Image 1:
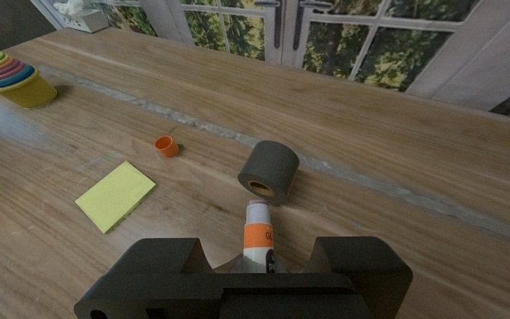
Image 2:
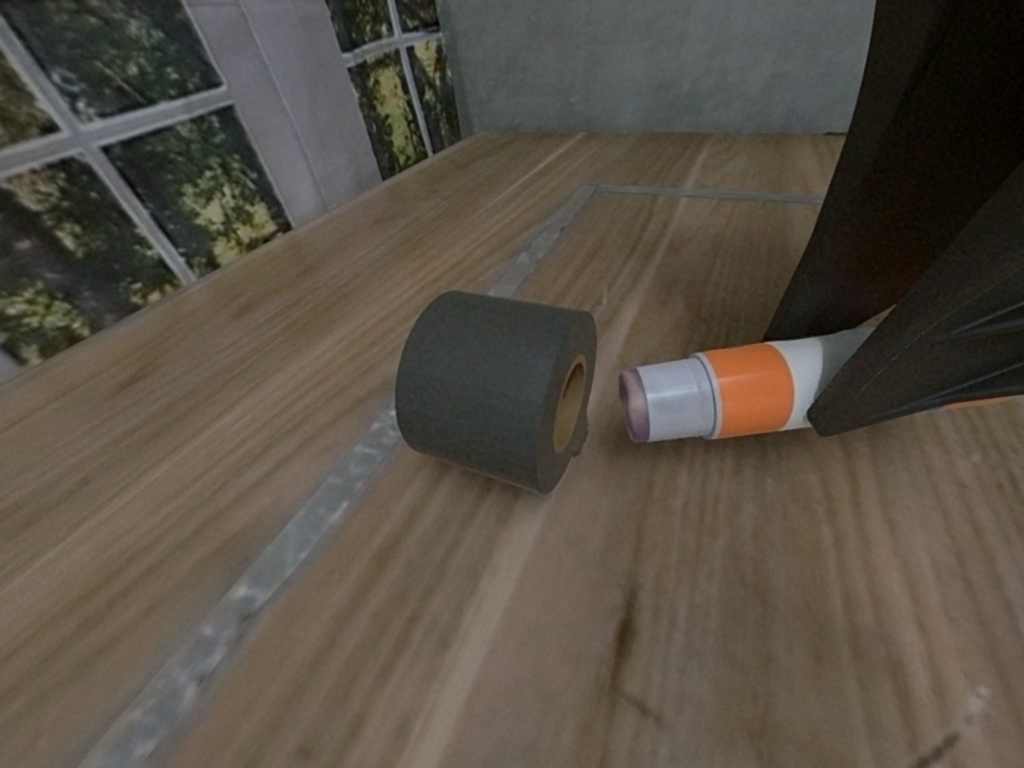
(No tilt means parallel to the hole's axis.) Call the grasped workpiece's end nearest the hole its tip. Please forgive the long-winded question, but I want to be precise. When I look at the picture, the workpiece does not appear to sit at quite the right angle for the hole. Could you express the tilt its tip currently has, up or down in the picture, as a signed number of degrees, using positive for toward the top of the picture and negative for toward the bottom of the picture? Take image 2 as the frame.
-22°
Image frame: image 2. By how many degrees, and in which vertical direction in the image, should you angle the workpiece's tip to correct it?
22° up
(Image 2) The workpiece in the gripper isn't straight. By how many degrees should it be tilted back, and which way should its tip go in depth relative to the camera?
14°, tip away from the camera
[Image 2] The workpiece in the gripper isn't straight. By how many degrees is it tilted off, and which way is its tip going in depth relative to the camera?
14°, tip toward the camera
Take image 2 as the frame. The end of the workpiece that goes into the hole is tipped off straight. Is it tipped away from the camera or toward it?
toward
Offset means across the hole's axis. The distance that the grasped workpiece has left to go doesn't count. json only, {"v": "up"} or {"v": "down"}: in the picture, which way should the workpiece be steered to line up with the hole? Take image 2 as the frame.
{"v": "down"}
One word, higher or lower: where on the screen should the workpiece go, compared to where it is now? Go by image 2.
lower
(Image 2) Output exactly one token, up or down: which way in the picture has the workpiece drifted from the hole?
up
